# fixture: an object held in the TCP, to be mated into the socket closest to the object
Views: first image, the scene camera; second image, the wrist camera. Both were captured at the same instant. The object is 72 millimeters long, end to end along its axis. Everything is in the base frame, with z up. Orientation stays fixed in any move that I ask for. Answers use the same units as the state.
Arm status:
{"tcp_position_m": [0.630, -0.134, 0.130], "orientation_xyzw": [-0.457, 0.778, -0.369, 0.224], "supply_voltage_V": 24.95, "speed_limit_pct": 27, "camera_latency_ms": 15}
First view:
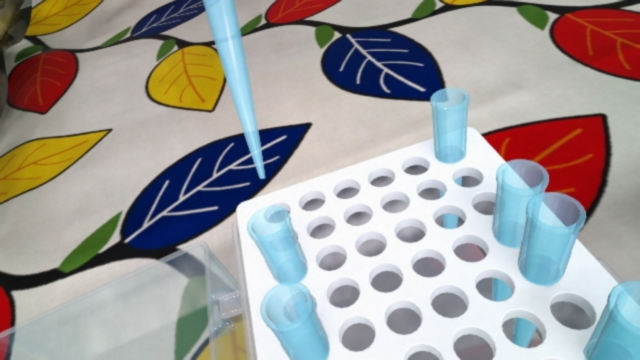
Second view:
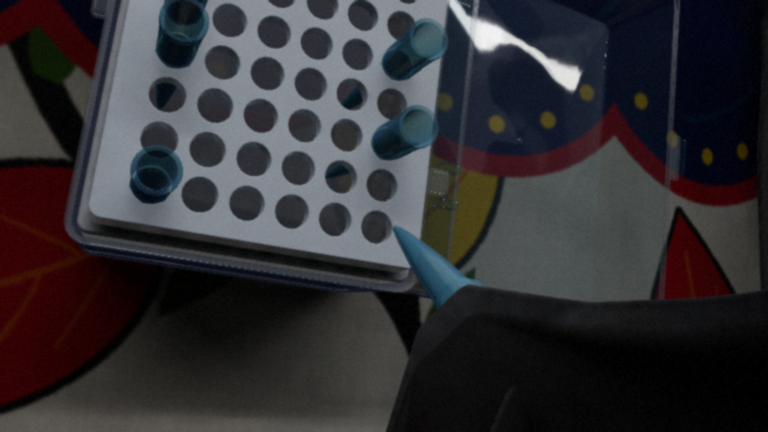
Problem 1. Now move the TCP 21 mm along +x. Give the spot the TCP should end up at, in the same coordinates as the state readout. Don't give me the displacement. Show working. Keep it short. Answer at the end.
Now at [0.630, -0.134, 0.130]
Move by [0.021, 0.000, 0.000]
x: 0.630 + 0.021 = 0.651
y: -0.134 + 0.000 = -0.134
z: 0.130 + 0.000 = 0.130
=> [0.651, -0.134, 0.130]

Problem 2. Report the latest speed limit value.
27%
